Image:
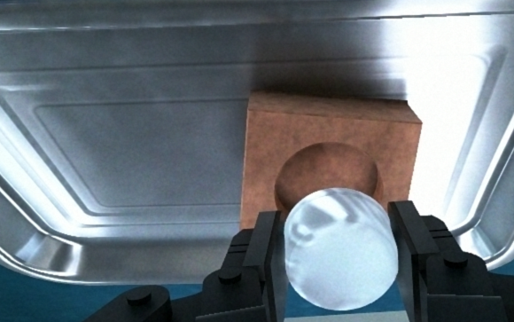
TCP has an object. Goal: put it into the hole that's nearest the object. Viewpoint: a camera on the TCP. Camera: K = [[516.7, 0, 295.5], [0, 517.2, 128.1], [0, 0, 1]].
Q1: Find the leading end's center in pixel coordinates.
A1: (337, 233)
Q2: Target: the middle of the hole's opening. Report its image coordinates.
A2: (328, 192)
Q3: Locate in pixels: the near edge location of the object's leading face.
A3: (327, 186)
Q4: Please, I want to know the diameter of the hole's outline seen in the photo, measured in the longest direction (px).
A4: 110
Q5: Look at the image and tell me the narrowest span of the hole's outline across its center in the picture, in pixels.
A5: 97
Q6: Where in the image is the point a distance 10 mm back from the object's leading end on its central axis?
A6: (339, 253)
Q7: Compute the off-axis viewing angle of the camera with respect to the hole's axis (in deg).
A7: 28
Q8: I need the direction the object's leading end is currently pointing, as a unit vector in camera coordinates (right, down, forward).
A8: [0.02, -0.38, 0.92]
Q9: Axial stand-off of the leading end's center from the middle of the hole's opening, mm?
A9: 19.9 mm
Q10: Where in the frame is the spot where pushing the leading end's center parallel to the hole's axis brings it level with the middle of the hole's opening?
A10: (330, 201)
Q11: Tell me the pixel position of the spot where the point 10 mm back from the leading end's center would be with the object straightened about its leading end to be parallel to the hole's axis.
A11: (341, 252)
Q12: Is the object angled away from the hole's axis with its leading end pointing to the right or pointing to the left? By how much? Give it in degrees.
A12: 4 deg right
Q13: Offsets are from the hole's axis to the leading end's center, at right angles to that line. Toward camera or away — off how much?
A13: 3.5 mm away from the camera.
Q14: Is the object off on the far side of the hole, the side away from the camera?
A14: Yes
